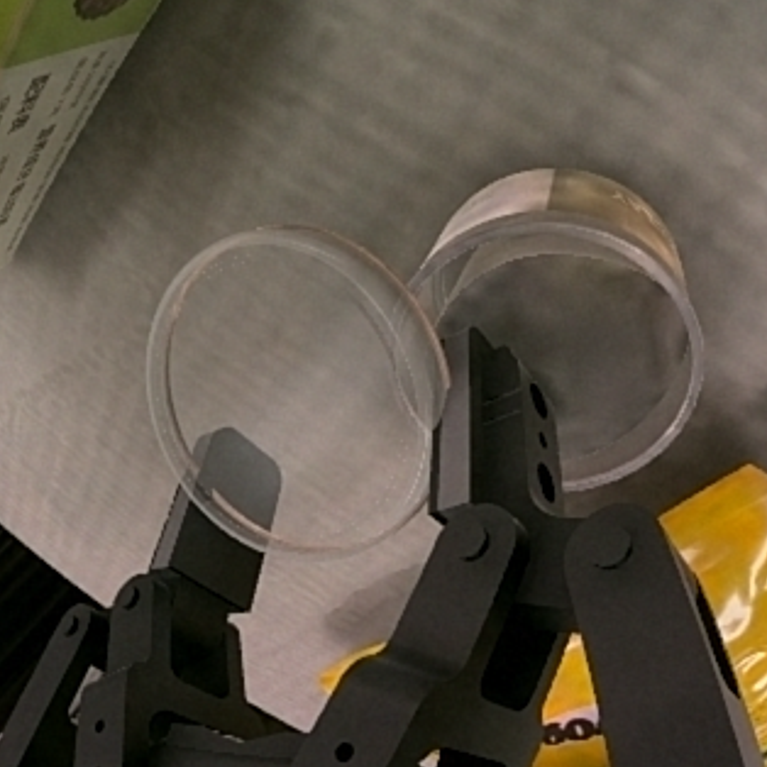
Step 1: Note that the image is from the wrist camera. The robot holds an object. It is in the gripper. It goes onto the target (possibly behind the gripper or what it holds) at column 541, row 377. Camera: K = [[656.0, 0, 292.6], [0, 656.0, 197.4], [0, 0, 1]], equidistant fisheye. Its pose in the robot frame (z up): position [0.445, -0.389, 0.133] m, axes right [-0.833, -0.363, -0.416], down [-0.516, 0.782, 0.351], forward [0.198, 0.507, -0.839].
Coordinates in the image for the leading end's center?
(291, 395)
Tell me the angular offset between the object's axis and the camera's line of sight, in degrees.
36°
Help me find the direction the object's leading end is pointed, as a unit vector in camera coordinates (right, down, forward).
[0.54, 0.02, 0.84]
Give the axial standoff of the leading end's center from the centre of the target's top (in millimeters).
12.1 mm
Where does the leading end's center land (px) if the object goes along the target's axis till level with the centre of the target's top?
(316, 360)
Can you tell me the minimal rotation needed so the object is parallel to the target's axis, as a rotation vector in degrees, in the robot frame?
[-14, -17, 0]
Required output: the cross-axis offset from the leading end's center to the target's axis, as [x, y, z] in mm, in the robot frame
[-36.4, -24.5, 0.0]
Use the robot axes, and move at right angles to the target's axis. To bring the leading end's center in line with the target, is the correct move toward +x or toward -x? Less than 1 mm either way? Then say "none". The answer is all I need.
-x
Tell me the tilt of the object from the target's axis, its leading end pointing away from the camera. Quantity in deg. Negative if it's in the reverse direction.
17
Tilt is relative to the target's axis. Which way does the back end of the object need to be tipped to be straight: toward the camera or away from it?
The back end needs to be tipped away from the camera.
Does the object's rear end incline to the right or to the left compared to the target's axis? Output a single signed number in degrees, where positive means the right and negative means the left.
-14
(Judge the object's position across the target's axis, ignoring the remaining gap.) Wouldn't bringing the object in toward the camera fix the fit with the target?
Yes
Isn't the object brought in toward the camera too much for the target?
No
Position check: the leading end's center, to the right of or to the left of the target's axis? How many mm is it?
Left, 40.1 mm
